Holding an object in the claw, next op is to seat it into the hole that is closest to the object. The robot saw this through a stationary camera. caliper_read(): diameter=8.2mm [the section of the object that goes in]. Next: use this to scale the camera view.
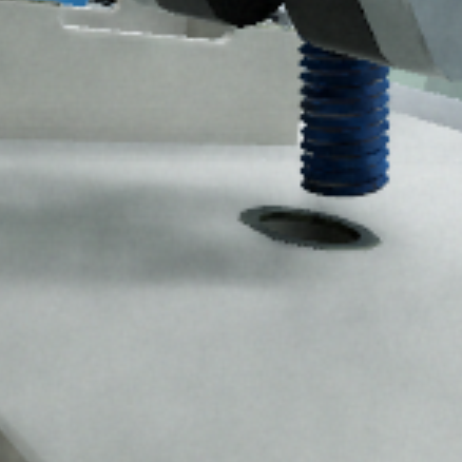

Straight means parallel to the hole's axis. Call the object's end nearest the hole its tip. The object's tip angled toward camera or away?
away

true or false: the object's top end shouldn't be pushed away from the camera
false

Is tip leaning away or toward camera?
away

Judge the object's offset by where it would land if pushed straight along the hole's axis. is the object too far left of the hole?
no

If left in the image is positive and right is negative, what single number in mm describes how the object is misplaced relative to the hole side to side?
-2.4 mm

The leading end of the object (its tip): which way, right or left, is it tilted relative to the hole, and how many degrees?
Right, 10°

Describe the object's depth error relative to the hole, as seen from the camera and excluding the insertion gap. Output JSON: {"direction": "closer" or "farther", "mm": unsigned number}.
{"direction": "farther", "mm": 7.1}
